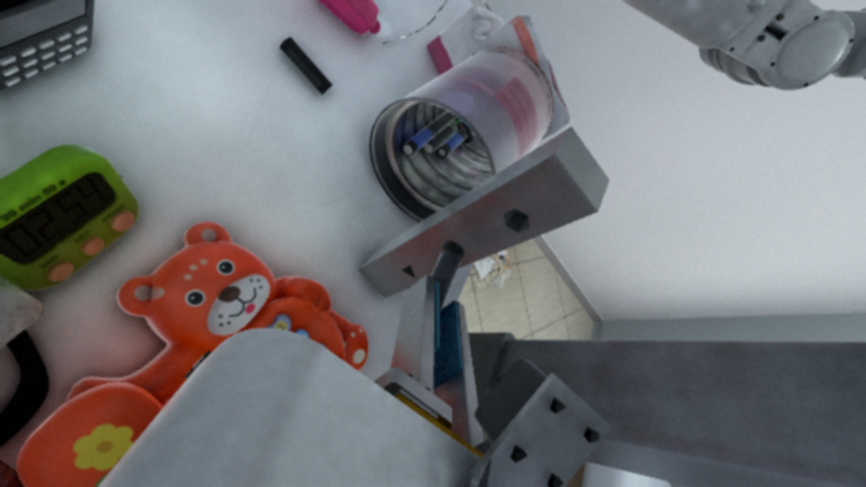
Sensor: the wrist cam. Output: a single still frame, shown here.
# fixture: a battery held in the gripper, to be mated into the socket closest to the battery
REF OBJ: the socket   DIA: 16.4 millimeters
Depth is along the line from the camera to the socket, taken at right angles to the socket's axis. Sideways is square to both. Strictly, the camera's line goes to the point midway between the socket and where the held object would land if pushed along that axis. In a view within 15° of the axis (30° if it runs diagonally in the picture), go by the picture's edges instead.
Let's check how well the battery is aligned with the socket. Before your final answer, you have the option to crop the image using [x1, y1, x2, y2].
[390, 180, 530, 320]
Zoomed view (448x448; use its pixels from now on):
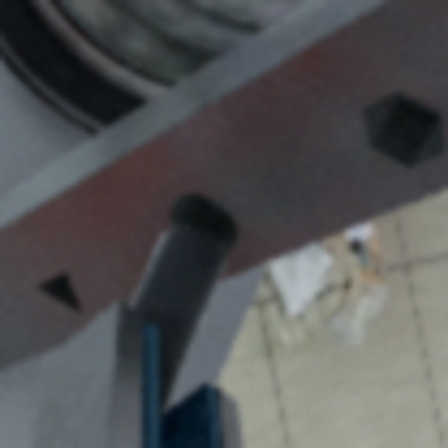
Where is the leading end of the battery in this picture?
(196, 244)
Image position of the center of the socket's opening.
(203, 224)
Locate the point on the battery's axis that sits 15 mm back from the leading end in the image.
(172, 299)
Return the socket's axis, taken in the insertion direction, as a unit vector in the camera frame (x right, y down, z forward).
[0.49, -0.60, 0.63]
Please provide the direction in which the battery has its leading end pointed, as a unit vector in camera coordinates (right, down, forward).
[0.35, -0.69, 0.63]
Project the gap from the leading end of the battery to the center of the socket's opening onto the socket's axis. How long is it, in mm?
10.4 mm
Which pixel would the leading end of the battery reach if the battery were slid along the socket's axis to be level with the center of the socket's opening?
(219, 213)
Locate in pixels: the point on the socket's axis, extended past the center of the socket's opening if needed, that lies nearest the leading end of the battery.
(180, 255)
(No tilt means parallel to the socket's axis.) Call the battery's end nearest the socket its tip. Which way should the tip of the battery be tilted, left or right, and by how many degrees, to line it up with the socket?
Right, 9.4 degrees
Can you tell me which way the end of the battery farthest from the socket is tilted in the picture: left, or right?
Right
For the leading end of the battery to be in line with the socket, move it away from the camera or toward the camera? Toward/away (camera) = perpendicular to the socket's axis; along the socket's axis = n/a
away
